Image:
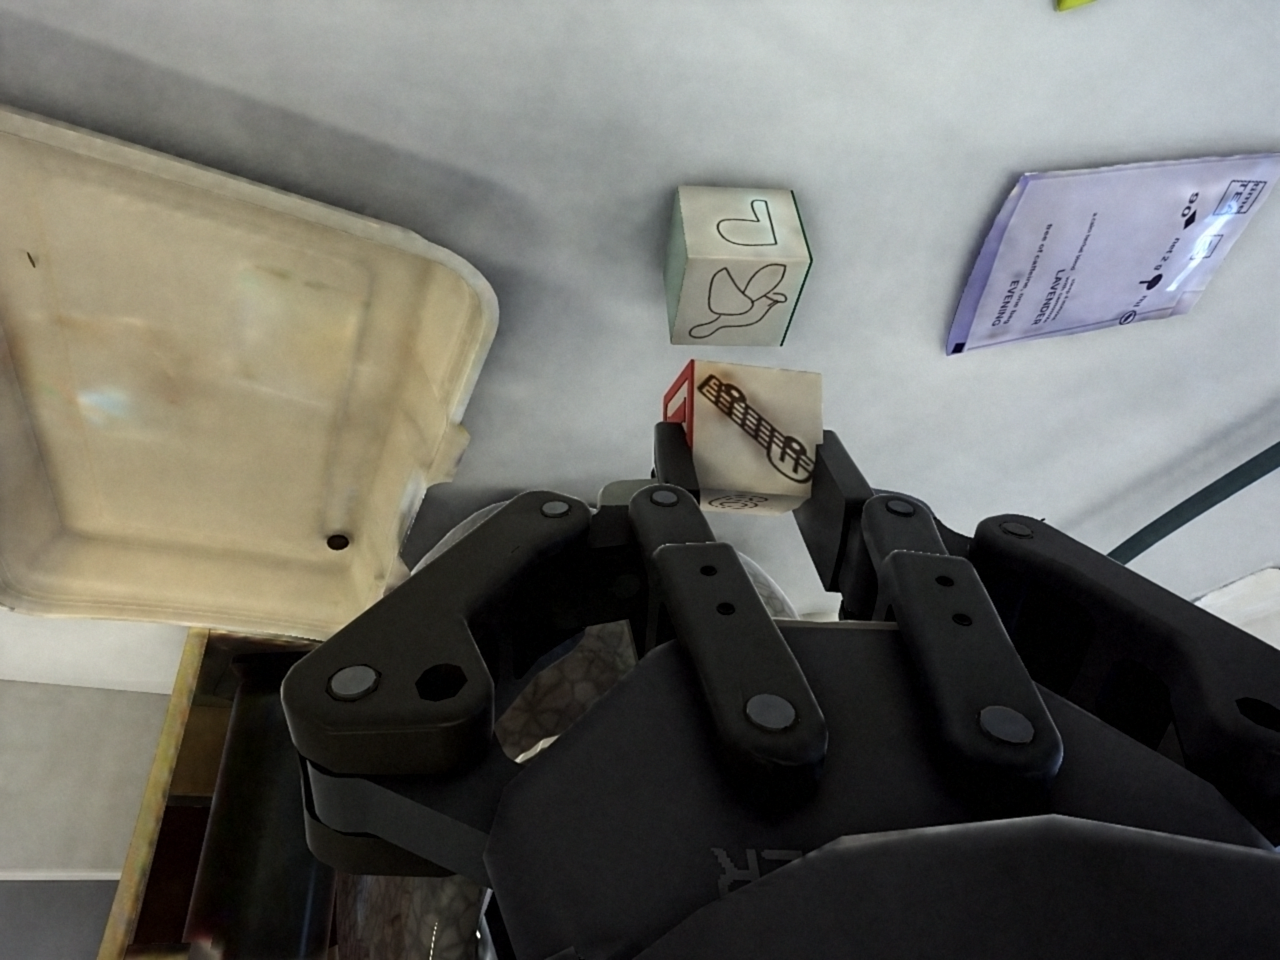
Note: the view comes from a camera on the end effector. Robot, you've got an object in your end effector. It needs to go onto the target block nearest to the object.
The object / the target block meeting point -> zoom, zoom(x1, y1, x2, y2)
zoom(470, 230, 850, 610)
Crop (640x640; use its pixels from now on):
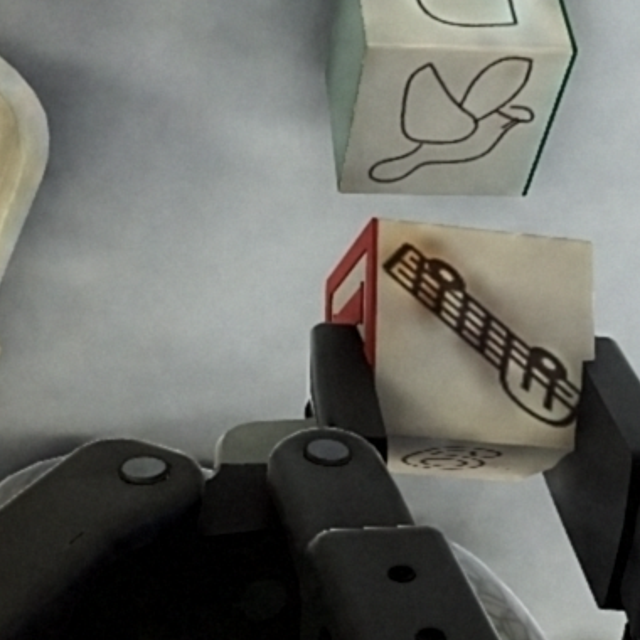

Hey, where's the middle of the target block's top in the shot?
(451, 127)

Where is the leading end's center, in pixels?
(451, 261)

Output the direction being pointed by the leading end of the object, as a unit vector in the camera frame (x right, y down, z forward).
[0.05, -0.98, 0.20]

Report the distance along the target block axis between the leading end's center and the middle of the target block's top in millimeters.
24.5 mm

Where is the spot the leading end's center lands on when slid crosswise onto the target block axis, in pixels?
(477, 245)

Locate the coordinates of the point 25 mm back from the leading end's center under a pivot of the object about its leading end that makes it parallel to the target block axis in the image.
(479, 402)

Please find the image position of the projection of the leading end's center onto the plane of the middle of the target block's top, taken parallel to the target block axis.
(428, 143)

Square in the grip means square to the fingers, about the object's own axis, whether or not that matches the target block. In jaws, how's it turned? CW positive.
+7°

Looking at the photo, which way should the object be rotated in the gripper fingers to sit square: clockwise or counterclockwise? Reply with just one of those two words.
counterclockwise

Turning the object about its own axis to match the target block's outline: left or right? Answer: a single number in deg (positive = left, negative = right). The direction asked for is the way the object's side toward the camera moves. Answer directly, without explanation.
4

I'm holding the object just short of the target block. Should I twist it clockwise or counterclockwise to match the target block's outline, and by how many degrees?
Counterclockwise, 4 degrees.

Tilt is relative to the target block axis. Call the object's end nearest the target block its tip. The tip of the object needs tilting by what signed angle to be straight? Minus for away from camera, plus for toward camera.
-21°

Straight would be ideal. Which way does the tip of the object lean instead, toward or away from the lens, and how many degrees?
Toward the lens, 21°

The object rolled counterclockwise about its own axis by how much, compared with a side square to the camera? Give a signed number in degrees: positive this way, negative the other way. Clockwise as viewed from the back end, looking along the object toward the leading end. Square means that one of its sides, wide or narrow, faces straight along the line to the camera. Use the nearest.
-17

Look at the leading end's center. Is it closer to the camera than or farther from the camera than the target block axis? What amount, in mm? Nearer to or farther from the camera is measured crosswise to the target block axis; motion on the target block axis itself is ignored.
farther, 2.1 mm

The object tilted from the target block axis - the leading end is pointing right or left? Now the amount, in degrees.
right, 12°

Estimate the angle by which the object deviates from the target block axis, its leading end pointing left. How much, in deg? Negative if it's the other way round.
-12
